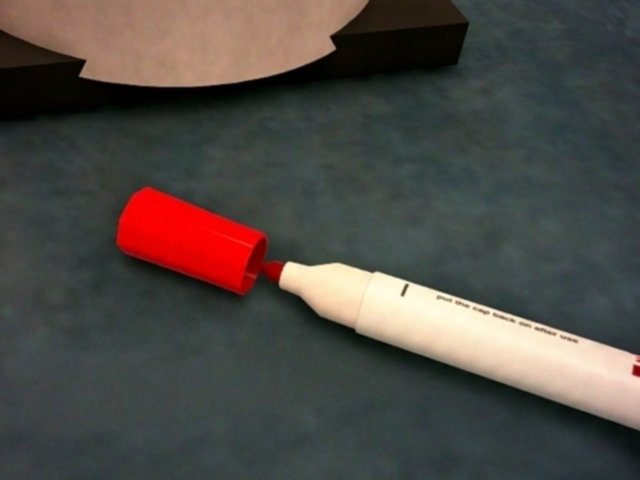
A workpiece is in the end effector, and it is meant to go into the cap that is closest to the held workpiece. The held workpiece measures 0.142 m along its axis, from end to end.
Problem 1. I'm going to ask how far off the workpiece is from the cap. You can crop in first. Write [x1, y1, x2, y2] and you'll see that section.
[210, 190, 390, 370]
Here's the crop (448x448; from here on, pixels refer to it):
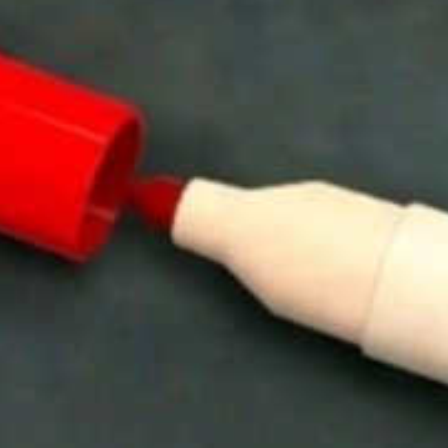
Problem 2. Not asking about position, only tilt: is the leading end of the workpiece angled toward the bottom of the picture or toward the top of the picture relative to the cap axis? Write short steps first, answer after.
Leading end at (128, 191)
20 mm back along its center line: (326, 257)
If it were straight, that would be at (325, 266)
The difference has a component of 8.2 px toward the top of the picture
At about 10.9 px/mm, that's 8.2 / 10.9 = 0.8 mm
Its back end leans asin(0.8 / 20) = 2° that way, so its leading end points toward the bottom of the picture
So: down
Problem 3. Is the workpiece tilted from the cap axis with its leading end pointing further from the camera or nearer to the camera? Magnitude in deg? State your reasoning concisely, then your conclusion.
If it were straight, the workpiece would be seen about 76° from end-on
It's seen about 73° from end-on
Its back end leans 76 - 73 = 3° nearer to the camera, so its leading end points further from the camera
So: further, 3°
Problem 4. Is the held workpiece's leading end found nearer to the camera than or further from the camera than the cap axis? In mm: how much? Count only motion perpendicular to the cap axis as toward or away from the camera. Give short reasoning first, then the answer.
Leading end at (128, 191), cap at (110, 186)
Gap along the axis ≈ 1.8 mm
Pushed straight in, it lands at (111, 185)
Its miss has a component of 0.2 px further from the camera
Scale that way ≈ 2.6 px/mm
Offset = 0.2 / 2.6 = 0.1 mm
So: further, 0.1 mm
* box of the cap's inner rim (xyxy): [79, 120, 140, 252]
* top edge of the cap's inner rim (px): (135, 120)
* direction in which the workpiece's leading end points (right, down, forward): [-0.93, -0.29, 0.23]
